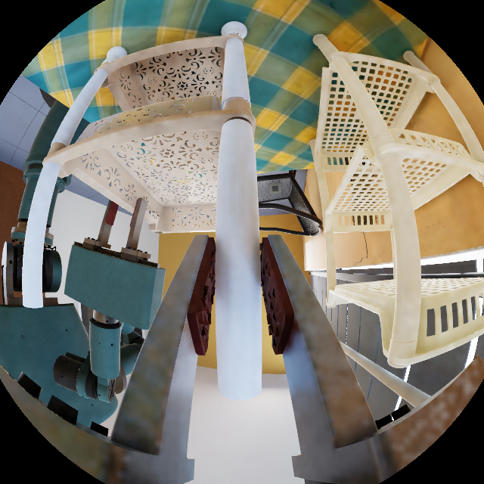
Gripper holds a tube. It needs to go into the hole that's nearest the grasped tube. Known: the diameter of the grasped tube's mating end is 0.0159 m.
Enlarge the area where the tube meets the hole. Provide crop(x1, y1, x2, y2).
crop(150, 50, 320, 220)
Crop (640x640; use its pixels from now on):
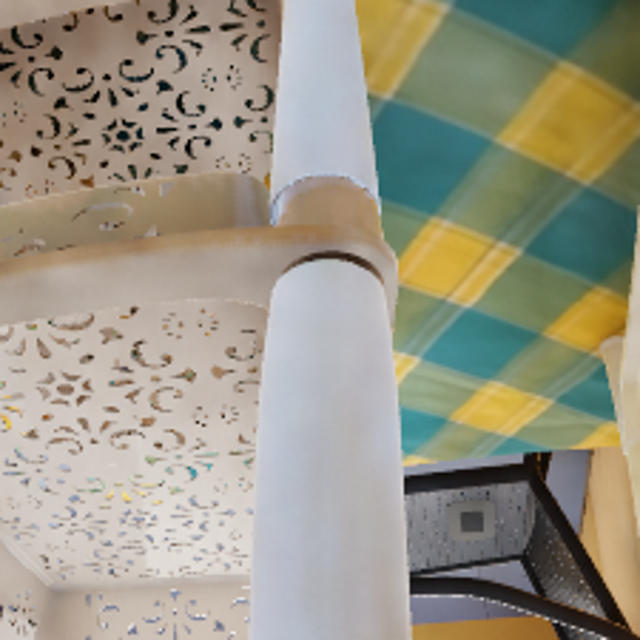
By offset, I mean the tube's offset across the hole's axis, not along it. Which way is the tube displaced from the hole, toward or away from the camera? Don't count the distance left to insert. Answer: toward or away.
toward
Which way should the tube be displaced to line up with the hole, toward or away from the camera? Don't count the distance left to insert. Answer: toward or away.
away
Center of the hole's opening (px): (330, 288)
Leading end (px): (328, 296)
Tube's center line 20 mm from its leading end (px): (328, 412)
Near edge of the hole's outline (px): (330, 250)
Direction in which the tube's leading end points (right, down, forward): [-0.01, -0.98, 0.18]
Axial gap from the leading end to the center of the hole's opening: 10.2 mm
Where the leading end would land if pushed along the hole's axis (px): (327, 247)
